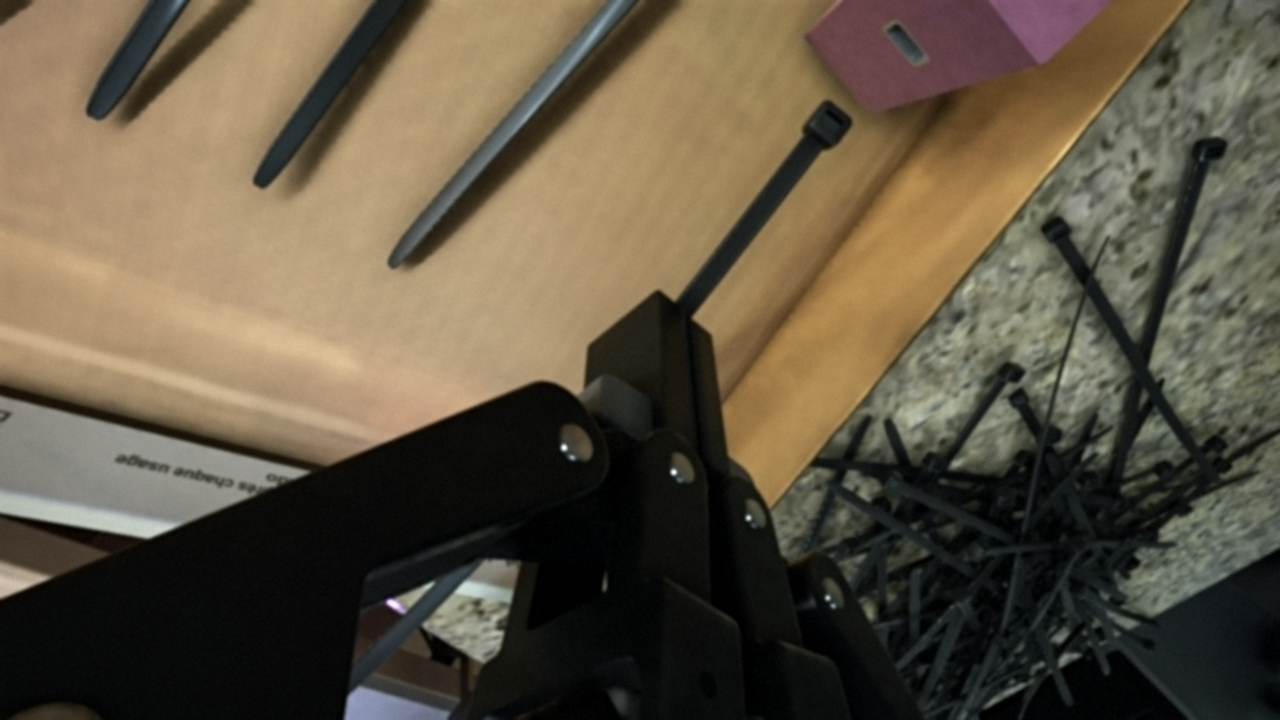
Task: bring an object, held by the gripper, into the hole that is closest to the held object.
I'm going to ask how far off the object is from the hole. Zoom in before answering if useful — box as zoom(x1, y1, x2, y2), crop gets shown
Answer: zoom(690, 0, 1010, 320)
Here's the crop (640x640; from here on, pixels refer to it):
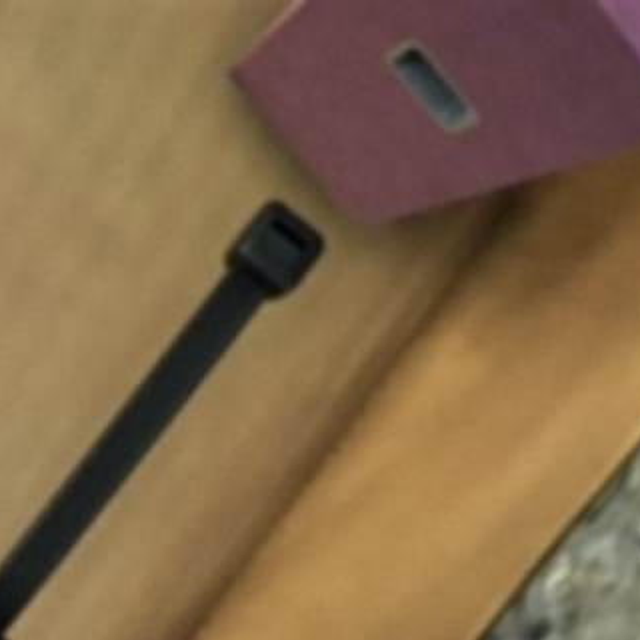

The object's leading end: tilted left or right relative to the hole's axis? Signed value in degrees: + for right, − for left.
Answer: -5

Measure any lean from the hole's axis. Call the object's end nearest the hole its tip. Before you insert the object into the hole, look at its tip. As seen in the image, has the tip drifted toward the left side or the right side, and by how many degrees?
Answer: The left side, 5 degrees

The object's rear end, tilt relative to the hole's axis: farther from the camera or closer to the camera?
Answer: closer

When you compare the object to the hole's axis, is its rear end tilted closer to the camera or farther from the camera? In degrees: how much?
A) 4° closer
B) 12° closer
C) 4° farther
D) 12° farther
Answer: A

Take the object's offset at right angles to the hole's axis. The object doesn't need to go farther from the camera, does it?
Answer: Yes, it does.

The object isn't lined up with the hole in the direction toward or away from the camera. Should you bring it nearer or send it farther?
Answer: Farther
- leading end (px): (297,222)
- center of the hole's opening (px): (431,88)
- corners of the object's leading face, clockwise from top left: (261,202), (276,189), (334,242), (316,252)
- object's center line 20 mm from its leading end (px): (156,386)
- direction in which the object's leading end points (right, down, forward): [0.64, -0.75, -0.16]
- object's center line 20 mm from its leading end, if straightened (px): (143,377)
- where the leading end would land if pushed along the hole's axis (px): (436,82)
